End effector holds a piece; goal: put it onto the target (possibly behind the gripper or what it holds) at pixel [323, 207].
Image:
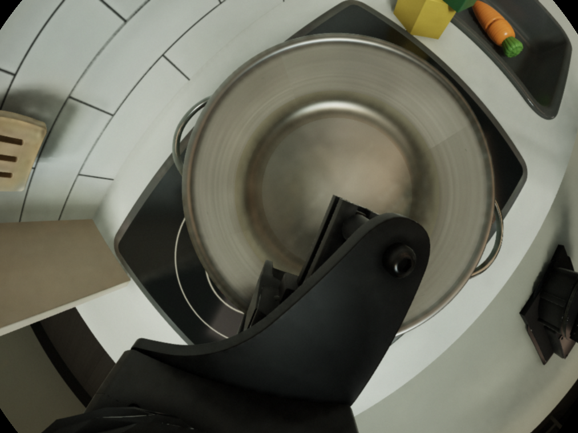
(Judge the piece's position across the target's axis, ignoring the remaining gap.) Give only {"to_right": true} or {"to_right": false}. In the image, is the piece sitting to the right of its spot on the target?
{"to_right": true}

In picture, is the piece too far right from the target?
Yes

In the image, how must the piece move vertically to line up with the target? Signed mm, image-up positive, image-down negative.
-8.7 mm

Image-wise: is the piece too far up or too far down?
Too far up

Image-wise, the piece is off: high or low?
High

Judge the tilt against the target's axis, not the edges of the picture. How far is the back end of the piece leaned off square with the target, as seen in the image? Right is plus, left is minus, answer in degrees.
-2°
